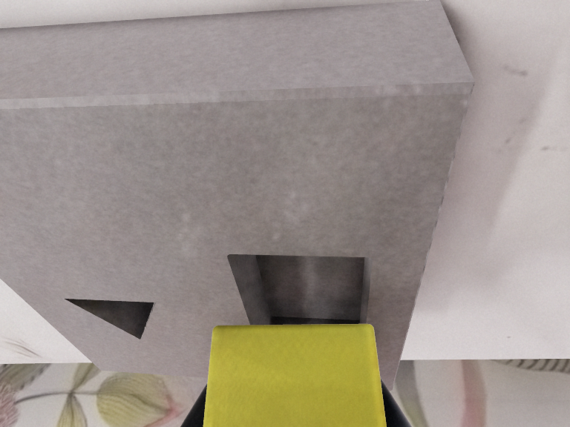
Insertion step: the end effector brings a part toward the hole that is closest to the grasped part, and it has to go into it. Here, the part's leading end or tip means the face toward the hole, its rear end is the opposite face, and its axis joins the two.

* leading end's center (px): (293, 361)
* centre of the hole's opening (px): (306, 323)
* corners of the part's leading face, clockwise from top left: (211, 323), (374, 322), (342, 384), (244, 385)
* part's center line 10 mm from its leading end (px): (293, 406)
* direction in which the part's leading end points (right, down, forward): [0.00, -0.83, 0.55]
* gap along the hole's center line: 10.3 mm
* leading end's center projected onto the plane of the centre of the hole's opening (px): (296, 322)
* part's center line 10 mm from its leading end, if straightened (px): (289, 404)
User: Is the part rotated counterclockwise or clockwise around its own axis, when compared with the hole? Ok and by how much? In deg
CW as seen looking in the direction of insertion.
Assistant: clockwise, 5.0°
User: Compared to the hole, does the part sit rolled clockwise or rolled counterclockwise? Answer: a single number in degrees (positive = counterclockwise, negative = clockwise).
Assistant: -5.0
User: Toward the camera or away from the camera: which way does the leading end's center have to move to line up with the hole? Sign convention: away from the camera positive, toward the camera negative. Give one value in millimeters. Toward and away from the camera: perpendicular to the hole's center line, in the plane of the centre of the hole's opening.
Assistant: 0.1
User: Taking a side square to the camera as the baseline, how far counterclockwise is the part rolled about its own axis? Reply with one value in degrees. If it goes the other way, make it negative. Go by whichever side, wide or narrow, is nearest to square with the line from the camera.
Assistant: -0.1
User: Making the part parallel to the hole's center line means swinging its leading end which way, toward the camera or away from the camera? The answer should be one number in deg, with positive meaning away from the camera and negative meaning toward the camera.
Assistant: 9.0
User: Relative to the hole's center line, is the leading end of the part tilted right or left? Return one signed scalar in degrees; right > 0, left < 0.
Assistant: -6.1
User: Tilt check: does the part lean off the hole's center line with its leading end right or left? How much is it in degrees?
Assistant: left, 6.1°
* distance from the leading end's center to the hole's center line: 2.4 mm
